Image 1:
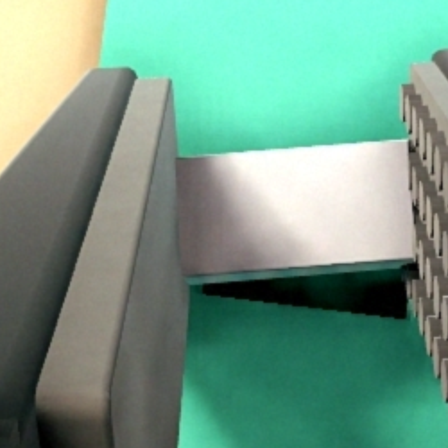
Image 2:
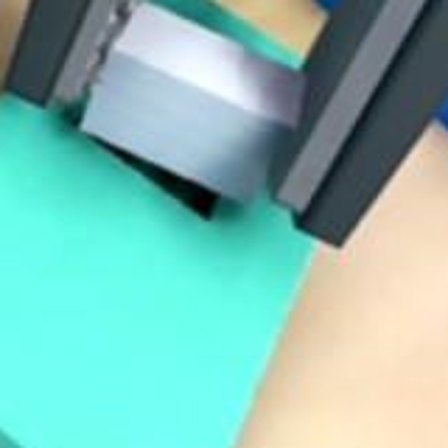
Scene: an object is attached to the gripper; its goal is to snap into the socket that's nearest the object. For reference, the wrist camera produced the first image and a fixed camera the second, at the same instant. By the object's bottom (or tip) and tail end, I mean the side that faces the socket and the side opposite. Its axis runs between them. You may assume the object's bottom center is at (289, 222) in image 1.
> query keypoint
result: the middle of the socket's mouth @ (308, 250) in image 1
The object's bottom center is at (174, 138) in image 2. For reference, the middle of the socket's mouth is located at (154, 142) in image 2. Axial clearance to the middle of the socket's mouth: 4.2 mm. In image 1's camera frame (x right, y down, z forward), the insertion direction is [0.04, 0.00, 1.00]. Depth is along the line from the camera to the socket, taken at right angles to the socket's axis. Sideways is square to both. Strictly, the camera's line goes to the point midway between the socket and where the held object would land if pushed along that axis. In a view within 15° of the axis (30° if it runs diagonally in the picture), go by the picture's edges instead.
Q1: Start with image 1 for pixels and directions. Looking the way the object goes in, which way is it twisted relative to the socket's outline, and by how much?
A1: Counterclockwise, 12°
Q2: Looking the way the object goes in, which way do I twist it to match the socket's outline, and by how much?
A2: Clockwise, 12°
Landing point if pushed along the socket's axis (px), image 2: (160, 160)
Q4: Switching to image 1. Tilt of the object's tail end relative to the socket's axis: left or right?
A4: Right
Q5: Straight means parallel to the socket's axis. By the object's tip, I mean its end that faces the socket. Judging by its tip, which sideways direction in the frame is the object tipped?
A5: Left
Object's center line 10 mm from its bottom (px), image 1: (293, 211)
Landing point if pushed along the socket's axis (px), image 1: (291, 228)
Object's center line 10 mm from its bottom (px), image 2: (208, 74)
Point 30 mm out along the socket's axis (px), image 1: (303, 204)
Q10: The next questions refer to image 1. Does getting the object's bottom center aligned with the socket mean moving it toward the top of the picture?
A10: No
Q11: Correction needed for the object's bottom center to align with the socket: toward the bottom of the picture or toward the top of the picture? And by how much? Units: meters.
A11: Down, 0.0021 m
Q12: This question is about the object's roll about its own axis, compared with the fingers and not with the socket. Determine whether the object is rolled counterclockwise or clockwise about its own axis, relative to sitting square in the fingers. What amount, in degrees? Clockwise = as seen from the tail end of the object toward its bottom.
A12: Counterclockwise, 1°
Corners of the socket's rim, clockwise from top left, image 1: (207, 181), (424, 207), (409, 319), (193, 293)
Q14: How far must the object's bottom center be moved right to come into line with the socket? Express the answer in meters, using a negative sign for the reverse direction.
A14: 0.0017
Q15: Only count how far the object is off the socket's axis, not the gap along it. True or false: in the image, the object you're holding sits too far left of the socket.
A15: True
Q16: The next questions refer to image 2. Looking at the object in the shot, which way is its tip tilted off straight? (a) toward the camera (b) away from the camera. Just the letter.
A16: a
